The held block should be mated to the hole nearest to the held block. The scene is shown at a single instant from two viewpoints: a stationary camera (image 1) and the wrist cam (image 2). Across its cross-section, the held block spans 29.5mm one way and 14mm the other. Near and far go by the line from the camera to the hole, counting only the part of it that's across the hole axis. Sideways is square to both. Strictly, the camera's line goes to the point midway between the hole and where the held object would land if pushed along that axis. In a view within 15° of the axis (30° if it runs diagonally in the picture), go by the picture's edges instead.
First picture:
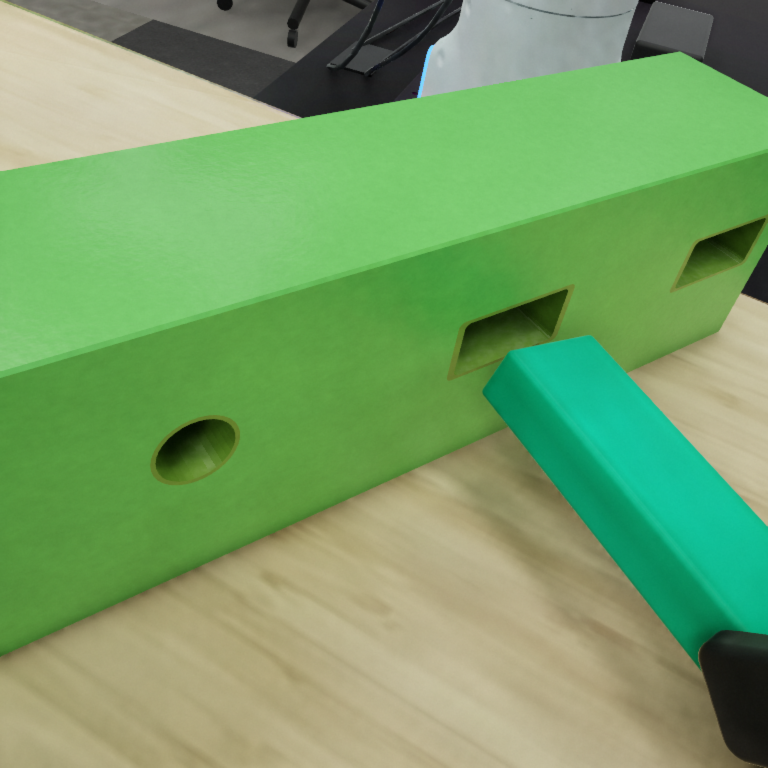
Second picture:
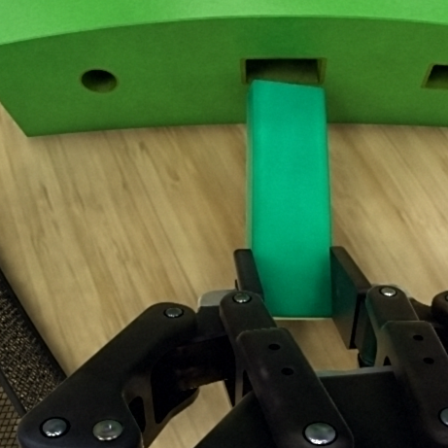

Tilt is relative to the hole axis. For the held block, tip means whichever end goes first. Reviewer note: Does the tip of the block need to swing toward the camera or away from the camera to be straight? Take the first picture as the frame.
The tip needs to swing 5° away from the camera.
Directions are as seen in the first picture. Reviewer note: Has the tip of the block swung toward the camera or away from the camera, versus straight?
The tip has swung 5° toward the camera.
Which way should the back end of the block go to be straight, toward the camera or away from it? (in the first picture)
Toward the camera, by 5°.
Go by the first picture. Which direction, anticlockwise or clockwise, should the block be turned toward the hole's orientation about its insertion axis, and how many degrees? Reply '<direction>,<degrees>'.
anticlockwise,13
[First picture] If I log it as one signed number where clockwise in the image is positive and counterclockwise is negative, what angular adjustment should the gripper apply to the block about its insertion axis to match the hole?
-13°
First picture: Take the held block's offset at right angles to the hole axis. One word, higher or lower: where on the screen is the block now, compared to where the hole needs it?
lower
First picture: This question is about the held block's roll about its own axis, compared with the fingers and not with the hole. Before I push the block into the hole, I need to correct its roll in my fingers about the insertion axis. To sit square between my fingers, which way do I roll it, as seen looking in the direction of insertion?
Counterclockwise
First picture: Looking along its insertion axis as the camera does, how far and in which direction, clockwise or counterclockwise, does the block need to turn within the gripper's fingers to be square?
It needs to turn 6° counterclockwise in the fingers.
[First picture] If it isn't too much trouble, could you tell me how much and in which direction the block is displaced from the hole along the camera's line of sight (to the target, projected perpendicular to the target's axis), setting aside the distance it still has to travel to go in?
1.6 mm away from the camera
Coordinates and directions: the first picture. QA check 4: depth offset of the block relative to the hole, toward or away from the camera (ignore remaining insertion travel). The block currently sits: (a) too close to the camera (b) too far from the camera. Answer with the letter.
b
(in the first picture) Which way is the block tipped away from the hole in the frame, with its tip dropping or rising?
rising
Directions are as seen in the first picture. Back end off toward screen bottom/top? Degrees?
Toward screen bottom, 6°
